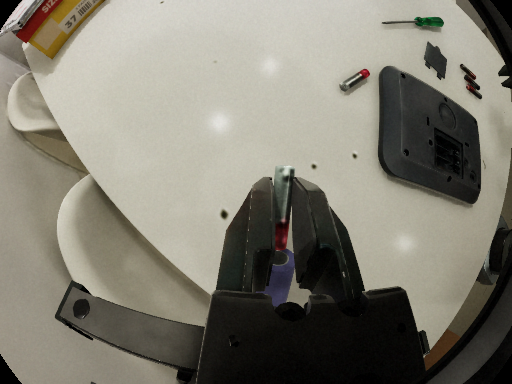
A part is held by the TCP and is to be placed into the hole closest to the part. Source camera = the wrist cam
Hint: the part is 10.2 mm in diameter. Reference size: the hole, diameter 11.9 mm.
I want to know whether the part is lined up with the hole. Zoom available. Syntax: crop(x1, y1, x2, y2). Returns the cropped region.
crop(220, 180, 330, 290)
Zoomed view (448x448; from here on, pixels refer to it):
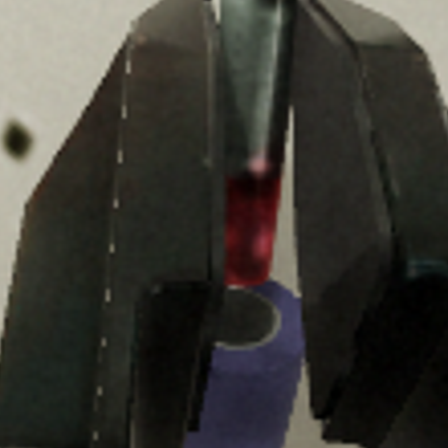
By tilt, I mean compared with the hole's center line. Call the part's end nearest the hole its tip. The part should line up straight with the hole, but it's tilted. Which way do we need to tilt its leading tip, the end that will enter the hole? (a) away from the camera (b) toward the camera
a
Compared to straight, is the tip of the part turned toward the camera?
Yes
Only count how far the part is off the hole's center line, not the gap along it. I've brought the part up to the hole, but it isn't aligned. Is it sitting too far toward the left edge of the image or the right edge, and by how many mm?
The left edge, 1.0 mm
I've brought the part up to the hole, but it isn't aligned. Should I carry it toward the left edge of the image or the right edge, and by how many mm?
The right edge, 1.0 mm
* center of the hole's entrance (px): (232, 316)
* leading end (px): (230, 283)
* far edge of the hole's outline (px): (236, 289)
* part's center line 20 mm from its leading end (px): (247, 135)
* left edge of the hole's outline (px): (188, 309)
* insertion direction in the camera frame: [-0.07, 0.92, 0.38]
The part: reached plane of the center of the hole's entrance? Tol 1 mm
no
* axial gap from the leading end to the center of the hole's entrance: 5.6 mm
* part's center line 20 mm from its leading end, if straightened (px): (248, 152)
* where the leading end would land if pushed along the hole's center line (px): (225, 316)
